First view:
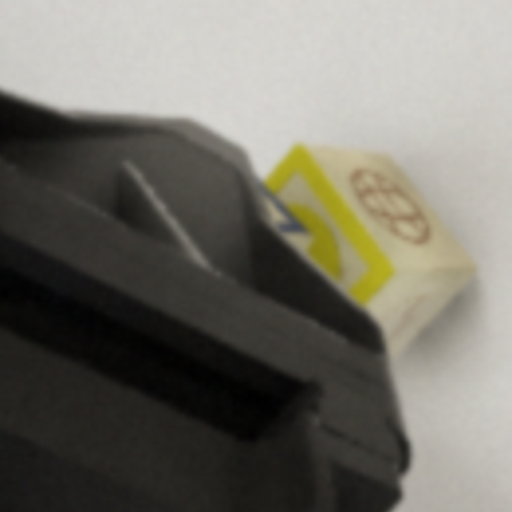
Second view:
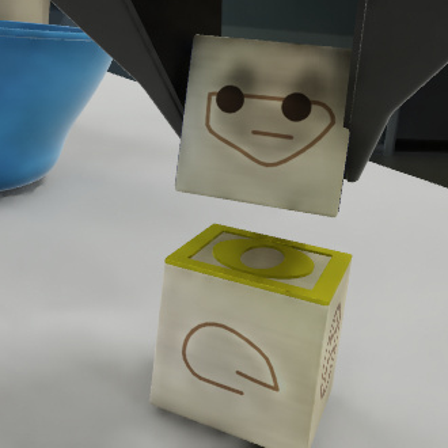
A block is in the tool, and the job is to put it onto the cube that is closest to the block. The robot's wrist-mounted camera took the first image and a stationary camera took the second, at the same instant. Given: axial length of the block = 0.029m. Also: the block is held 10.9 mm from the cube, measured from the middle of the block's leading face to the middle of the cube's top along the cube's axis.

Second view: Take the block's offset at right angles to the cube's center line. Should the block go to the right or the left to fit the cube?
It should go to the right.
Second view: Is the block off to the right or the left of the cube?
It's off to the left.
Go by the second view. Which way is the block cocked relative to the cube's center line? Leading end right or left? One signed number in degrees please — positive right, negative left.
0
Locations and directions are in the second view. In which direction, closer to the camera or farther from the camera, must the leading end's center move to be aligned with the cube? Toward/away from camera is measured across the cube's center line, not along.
closer
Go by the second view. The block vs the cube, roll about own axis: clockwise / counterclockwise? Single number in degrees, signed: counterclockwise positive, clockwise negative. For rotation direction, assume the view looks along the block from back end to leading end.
10
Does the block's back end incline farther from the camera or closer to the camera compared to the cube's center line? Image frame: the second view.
farther
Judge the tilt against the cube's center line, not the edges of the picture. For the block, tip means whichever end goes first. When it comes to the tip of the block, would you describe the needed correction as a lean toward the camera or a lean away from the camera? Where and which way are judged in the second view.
Away
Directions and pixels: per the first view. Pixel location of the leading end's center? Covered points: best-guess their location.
(221, 250)
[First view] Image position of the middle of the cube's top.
(291, 262)
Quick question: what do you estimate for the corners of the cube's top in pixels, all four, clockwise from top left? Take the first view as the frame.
(297, 140), (394, 271), (285, 388), (200, 253)
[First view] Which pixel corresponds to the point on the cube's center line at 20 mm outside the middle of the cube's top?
(215, 263)
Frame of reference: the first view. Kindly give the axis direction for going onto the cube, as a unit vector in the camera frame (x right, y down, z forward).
[0.61, 0.16, 0.77]
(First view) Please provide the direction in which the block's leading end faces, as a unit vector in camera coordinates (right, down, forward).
[0.65, 0.19, 0.74]
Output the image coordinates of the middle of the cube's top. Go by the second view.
(262, 256)
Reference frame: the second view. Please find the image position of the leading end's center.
(258, 192)
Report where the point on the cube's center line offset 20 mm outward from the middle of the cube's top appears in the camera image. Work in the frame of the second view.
(275, 154)
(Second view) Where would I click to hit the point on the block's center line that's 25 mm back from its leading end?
(275, 67)
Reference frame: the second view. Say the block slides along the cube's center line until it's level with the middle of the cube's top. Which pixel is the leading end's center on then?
(252, 244)
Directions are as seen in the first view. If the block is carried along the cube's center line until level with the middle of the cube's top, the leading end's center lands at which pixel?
(262, 250)
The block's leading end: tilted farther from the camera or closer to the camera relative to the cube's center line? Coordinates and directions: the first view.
closer
